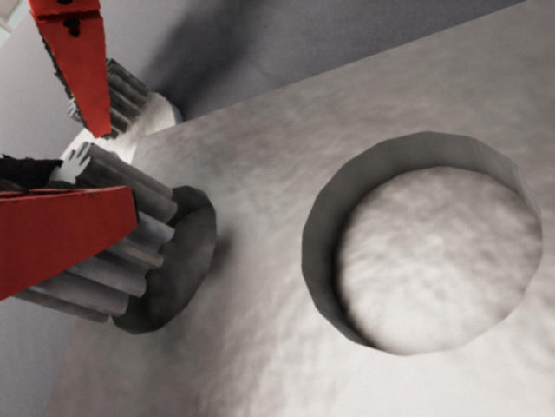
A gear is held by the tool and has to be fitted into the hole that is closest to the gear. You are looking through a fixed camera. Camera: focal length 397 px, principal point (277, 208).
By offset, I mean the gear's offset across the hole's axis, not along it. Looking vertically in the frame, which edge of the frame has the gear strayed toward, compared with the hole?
The bottom edge
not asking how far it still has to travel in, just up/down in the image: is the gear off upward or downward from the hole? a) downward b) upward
a
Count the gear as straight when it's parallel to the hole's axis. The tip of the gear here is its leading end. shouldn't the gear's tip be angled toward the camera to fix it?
no
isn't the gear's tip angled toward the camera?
yes
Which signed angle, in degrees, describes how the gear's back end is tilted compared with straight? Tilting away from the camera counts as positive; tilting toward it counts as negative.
+9°
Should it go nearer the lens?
Yes
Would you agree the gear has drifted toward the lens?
No
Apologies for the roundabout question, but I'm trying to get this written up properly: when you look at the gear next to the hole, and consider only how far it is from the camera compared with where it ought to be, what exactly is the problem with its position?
It's too far from the camera
